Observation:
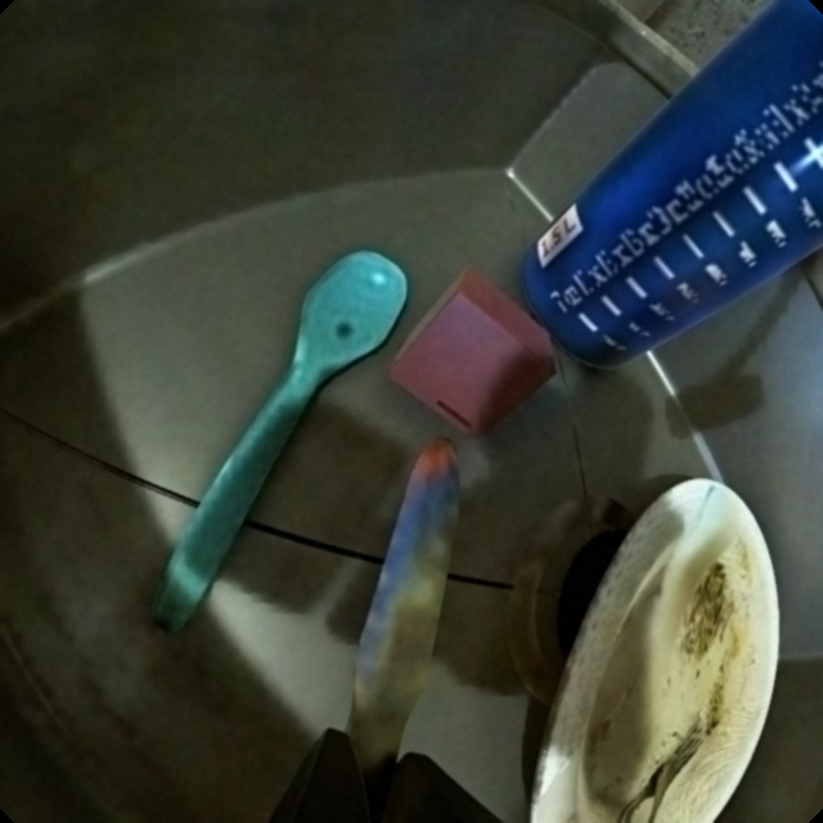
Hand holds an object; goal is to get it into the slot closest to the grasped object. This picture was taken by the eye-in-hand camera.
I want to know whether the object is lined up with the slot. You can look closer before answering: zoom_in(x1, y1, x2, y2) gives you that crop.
zoom_in(350, 360, 580, 590)
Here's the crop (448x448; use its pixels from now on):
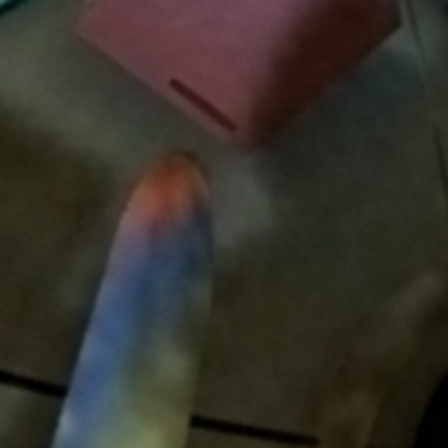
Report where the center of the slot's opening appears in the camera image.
x=203, y=105
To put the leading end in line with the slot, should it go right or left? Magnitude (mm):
right, 0.2 mm
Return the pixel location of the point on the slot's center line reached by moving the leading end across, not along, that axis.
x=192, y=149
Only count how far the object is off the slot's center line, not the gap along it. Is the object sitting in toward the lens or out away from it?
out
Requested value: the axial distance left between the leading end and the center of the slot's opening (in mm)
12.7 mm
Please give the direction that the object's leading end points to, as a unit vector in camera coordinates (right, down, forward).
[0.21, -0.57, 0.79]
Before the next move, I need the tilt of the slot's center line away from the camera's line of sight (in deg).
36°
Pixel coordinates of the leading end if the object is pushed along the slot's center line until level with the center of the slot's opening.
x=199, y=117
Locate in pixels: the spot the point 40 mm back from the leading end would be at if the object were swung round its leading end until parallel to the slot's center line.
x=139, y=347
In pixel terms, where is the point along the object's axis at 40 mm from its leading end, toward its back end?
x=143, y=348
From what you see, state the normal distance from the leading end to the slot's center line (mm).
2.8 mm
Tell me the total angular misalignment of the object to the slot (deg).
1°
